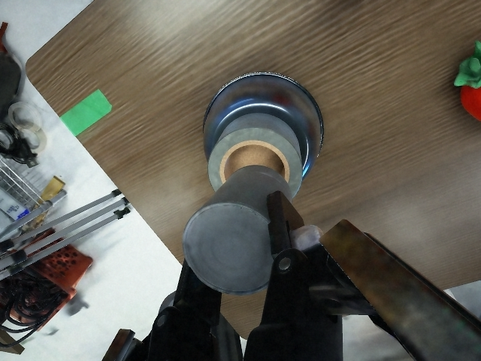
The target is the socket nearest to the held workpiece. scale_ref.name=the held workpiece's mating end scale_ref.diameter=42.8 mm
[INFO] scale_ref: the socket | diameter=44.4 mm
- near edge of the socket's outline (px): [258, 144]
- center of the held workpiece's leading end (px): [256, 198]
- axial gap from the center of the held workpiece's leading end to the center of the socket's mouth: 36.4 mm
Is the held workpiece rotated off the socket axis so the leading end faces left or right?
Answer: right
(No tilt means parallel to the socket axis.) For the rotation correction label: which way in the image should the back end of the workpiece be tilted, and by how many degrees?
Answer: Right, 7°
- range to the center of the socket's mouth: 21.1 cm
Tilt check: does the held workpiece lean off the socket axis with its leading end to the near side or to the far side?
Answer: far side
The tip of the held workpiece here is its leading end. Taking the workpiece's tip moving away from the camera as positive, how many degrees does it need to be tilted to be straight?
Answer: -9°
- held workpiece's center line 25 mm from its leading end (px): [249, 214]
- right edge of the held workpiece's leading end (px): [291, 206]
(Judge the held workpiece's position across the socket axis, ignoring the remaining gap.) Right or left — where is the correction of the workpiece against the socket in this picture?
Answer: Left
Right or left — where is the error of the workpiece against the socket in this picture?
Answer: Right
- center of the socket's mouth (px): [254, 173]
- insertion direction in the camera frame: [0.13, -0.45, 0.89]
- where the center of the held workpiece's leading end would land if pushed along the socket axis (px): [260, 173]
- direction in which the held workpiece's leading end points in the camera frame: [0.22, -0.28, 0.93]
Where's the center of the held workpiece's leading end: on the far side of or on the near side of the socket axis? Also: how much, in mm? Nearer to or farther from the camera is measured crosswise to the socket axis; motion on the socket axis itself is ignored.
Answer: 1.0 mm to the near side
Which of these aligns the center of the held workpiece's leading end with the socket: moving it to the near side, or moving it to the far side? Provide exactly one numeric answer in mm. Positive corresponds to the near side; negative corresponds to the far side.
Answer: -1.0
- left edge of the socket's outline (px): [224, 168]
